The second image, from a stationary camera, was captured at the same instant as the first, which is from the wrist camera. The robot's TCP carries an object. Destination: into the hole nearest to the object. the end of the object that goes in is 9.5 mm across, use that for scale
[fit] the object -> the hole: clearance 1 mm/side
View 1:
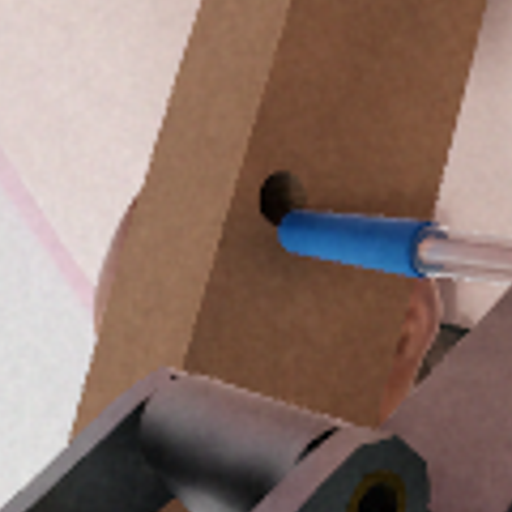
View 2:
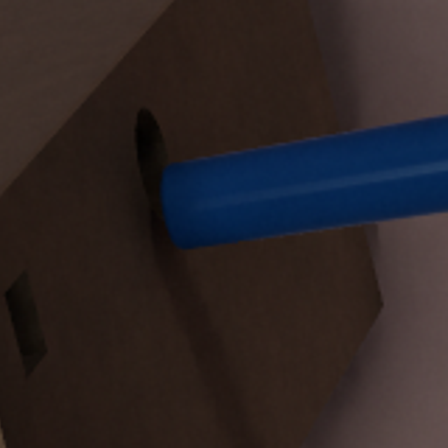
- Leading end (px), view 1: (294, 231)
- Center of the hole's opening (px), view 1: (282, 199)
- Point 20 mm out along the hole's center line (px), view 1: (338, 204)
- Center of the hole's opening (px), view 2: (154, 163)
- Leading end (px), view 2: (170, 207)
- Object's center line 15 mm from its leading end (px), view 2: (314, 184)
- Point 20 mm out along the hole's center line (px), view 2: (344, 126)
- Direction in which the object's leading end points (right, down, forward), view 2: [-0.96, 0.15, 0.22]
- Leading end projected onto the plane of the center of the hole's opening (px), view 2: (150, 211)
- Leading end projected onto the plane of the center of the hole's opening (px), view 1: (288, 230)

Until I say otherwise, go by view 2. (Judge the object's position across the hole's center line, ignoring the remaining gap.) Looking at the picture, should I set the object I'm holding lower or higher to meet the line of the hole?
higher

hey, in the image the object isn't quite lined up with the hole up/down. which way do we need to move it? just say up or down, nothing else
up

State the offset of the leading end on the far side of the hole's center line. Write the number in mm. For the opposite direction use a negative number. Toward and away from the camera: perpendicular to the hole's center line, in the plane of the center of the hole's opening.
-4.8

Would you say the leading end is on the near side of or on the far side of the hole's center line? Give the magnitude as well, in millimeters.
4.8 mm to the near side

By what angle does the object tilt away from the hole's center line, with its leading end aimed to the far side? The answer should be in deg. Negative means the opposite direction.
-1

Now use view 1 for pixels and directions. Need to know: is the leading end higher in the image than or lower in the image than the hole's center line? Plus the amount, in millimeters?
6.3 mm lower

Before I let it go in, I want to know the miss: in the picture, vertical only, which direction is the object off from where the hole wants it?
Down

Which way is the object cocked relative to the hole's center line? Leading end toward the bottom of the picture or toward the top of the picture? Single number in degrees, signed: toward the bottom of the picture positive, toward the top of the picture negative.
0
